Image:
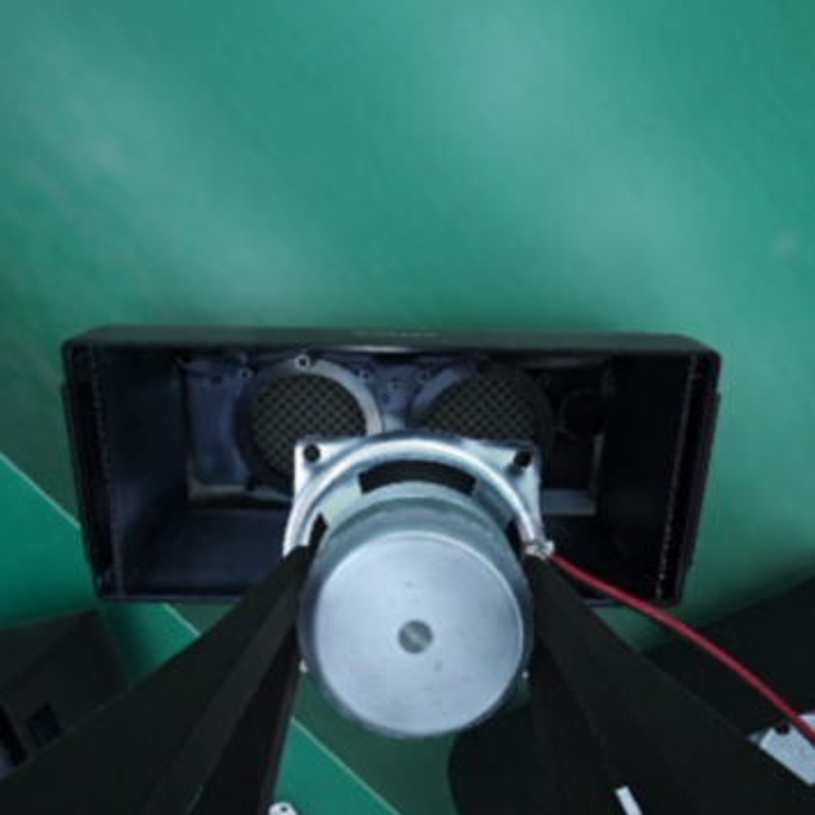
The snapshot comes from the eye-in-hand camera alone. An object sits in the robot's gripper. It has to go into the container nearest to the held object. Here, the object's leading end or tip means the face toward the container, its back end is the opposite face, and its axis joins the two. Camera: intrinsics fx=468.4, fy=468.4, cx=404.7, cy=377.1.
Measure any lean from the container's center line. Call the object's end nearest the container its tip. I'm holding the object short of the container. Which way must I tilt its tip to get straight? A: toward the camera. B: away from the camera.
A
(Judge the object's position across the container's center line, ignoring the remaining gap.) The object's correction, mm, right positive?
-6.7 mm
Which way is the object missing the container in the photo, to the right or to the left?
It's missing it to the right.
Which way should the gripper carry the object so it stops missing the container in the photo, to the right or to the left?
It should carry it to the left.
